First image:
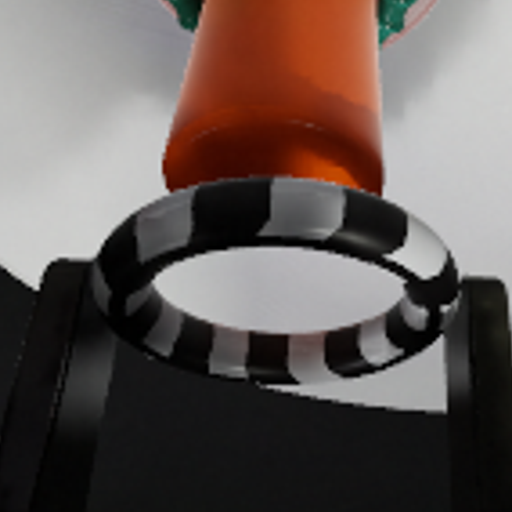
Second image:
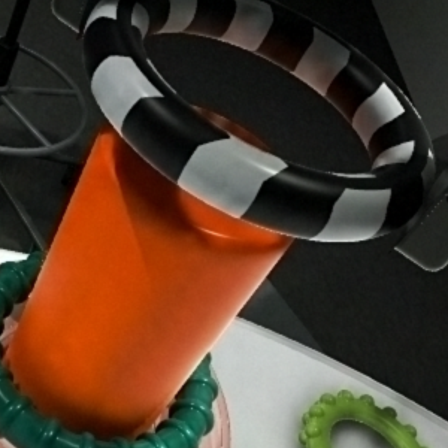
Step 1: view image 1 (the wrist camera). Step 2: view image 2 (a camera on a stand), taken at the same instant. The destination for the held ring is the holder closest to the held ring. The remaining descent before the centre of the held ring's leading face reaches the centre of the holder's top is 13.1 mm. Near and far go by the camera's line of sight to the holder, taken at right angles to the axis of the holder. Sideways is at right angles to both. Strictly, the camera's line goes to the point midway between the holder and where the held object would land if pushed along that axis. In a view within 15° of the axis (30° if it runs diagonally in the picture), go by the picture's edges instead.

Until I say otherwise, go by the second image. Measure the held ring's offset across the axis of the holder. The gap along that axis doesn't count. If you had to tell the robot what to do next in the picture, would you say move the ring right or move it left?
I'd say move it left.
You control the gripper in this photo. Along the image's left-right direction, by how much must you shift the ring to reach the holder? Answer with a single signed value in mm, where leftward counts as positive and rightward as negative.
+2.0 mm
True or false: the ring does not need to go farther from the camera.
False
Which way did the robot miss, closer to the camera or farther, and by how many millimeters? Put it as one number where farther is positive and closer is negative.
-5.0 mm
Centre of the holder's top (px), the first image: (273, 193)
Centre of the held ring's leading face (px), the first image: (284, 270)
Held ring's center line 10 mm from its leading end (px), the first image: (280, 324)
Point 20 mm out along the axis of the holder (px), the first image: (263, 293)
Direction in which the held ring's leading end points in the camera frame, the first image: [-0.02, -0.76, 0.64]
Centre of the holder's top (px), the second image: (209, 161)
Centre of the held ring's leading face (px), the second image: (245, 121)
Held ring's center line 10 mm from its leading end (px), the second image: (275, 72)
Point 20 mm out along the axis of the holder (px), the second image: (261, 70)
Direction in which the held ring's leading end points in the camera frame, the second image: [-0.33, 0.69, 0.64]
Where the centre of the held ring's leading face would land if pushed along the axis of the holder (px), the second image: (211, 179)
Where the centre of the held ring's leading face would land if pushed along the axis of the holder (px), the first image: (289, 208)
